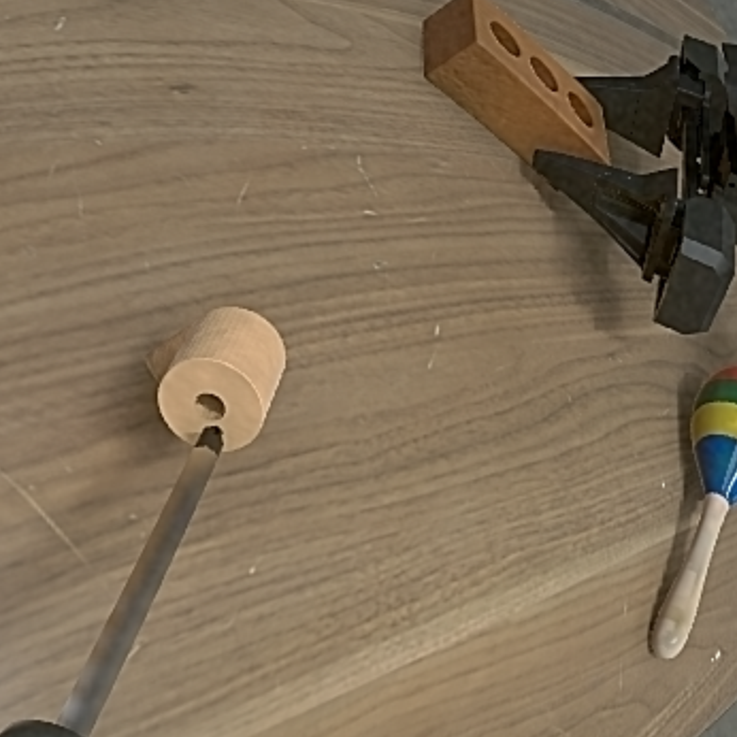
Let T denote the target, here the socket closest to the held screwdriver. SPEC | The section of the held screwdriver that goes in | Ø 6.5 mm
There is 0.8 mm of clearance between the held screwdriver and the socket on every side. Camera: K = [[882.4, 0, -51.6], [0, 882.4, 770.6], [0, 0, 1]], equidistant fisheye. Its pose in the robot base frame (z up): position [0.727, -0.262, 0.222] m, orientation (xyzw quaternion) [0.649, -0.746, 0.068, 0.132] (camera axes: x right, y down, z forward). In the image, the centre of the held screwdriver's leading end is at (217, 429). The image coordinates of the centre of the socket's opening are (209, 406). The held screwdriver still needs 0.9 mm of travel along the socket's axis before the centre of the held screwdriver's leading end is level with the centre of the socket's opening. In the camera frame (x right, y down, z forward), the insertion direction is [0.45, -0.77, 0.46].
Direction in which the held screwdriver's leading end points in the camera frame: [0.44, -0.77, 0.46]
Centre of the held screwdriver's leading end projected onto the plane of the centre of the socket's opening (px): (217, 427)
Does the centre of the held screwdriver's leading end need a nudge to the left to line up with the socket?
Yes
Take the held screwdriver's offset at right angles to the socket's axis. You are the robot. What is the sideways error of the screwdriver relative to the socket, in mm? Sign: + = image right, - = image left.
+4.1 mm
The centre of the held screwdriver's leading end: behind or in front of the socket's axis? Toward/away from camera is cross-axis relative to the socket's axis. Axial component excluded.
Behind
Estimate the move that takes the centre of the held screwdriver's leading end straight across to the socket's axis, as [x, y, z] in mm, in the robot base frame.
[4.6, 3.2, 2.4]
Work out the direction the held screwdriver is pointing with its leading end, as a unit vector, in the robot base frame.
[0.66, -0.66, -0.36]
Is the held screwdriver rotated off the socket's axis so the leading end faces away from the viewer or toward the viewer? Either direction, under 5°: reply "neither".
neither
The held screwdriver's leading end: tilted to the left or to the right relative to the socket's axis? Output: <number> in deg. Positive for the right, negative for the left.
0
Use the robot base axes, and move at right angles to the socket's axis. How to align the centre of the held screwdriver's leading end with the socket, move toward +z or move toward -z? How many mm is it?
+z, 2.4 mm
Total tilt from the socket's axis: 0°
